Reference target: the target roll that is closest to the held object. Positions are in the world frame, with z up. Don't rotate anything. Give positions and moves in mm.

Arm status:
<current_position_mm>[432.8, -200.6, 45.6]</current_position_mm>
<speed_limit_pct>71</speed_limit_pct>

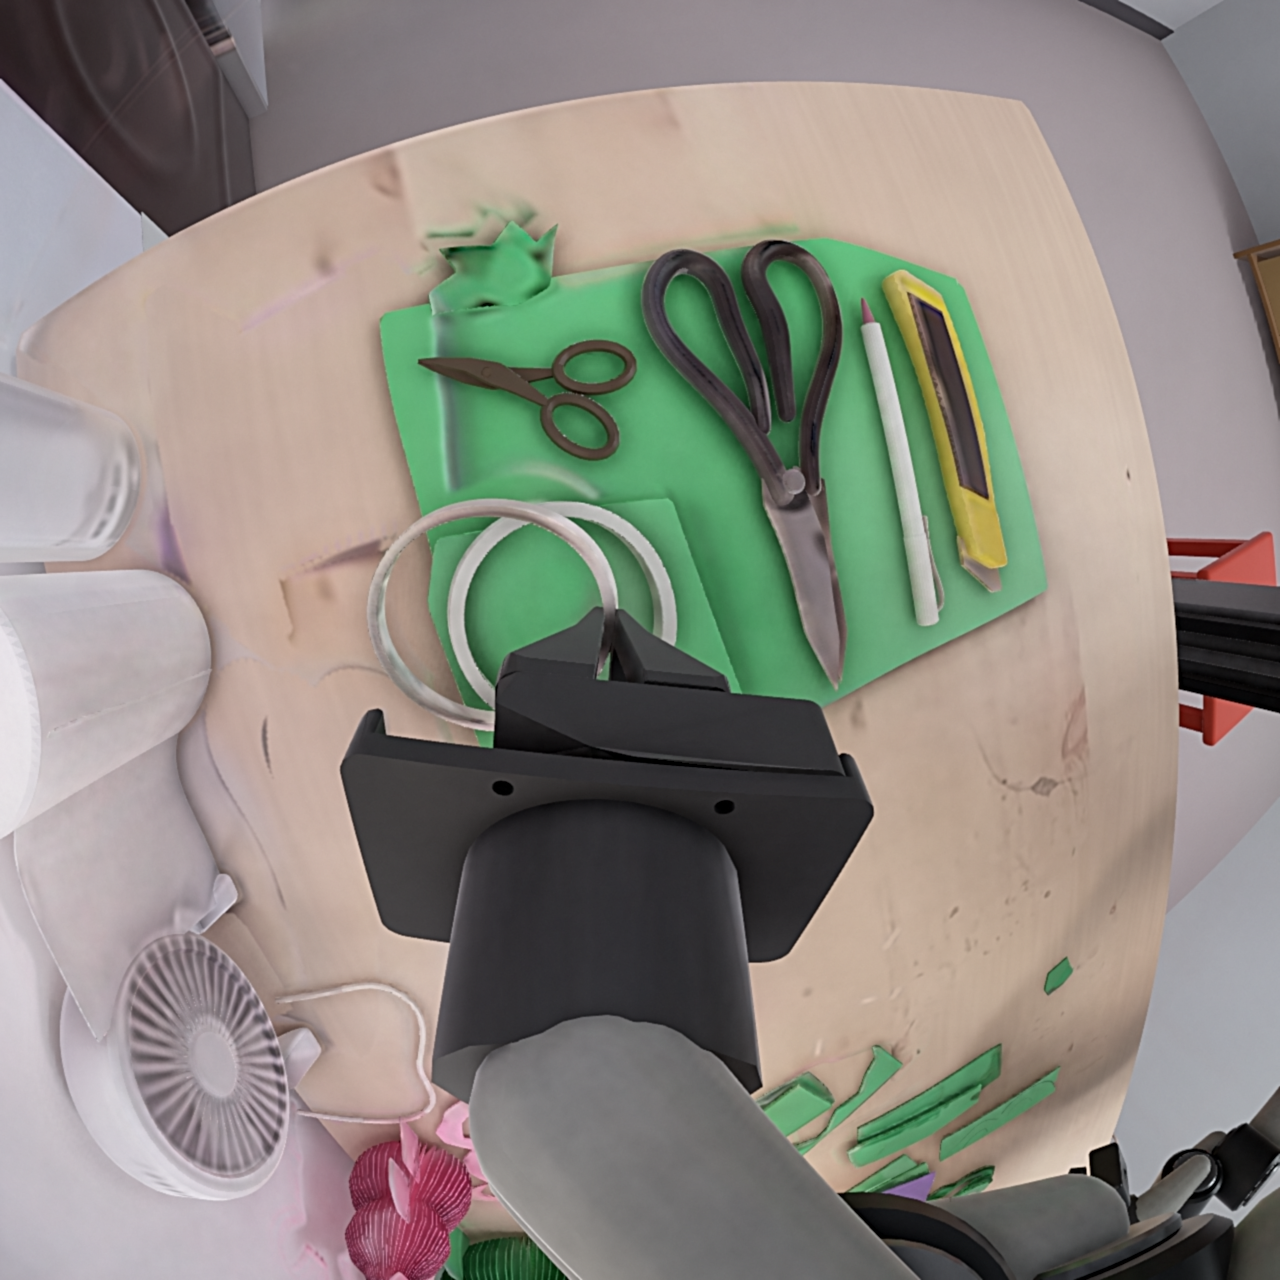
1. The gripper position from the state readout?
[432.8, -200.6, 45.6]
